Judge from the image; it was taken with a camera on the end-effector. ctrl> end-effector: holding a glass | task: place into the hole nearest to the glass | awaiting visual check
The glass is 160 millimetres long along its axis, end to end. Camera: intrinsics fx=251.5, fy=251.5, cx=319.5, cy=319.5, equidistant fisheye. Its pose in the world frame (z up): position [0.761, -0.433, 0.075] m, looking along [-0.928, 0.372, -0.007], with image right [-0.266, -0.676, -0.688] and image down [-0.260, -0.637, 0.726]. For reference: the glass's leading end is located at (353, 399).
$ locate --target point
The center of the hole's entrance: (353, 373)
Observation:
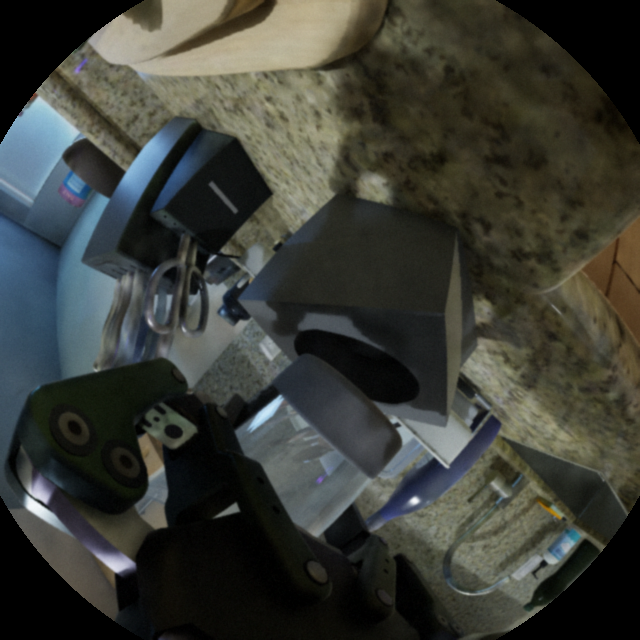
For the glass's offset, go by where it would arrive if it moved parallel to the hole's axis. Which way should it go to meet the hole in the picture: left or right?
Left

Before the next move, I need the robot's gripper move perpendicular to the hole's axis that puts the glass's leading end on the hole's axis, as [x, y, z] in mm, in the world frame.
[-4.3, 5.3, 4.1]

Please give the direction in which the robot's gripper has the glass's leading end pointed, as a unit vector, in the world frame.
[-0.27, 0.04, -0.96]

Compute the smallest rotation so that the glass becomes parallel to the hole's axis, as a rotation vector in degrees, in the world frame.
[19, 7, -5]

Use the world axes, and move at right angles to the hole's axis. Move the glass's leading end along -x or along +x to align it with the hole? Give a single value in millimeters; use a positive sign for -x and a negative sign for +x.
+4.3

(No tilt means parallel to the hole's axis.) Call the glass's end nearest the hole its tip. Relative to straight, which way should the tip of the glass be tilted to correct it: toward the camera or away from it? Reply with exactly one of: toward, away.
away

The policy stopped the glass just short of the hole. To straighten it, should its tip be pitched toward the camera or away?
Its tip should be pitched away from the camera.

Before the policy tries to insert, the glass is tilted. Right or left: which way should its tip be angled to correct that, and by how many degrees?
Left, 19 degrees

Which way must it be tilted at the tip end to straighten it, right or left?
left

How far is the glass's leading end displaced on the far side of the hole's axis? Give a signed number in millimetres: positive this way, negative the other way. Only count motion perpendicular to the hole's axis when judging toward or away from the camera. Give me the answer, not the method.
-5.5

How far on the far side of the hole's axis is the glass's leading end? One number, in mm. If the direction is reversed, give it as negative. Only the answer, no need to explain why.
-5.5
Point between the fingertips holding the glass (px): (284, 455)
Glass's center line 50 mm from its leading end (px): (287, 463)
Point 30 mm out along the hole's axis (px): (332, 418)
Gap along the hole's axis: 16.6 mm
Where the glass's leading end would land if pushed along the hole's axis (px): (364, 373)
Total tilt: 20 degrees
